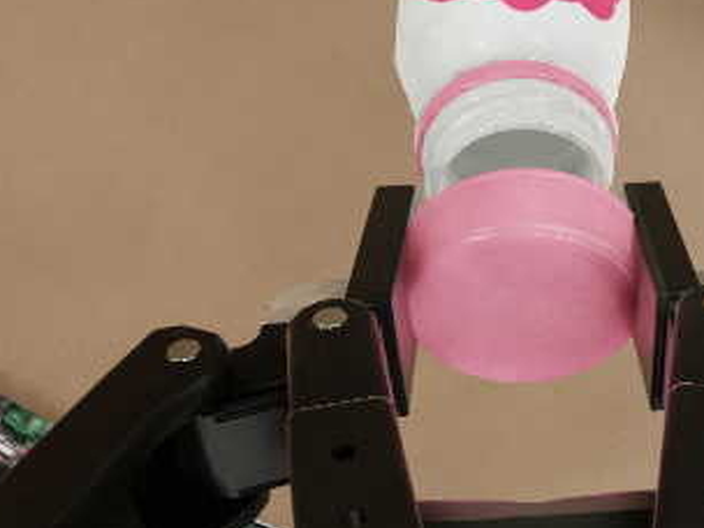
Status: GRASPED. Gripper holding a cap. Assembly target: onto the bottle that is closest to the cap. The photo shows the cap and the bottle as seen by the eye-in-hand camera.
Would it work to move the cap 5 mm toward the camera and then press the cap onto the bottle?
No. That move goes the wrong way. Shift the cap 5 mm away from the camera. Then guide it straight on.
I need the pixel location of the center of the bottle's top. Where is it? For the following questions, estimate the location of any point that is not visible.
[519, 193]
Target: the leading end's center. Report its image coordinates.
[523, 260]
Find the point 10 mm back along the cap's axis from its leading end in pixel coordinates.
[525, 306]
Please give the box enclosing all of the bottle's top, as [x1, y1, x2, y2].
[429, 120, 610, 256]
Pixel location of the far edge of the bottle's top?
[524, 256]
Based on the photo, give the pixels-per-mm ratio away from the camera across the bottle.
3.9
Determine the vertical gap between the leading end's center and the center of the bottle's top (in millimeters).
22 mm
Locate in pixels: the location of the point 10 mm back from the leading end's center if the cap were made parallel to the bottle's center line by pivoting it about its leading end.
[526, 305]
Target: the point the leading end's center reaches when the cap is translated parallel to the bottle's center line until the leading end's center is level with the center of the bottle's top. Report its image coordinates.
[517, 173]
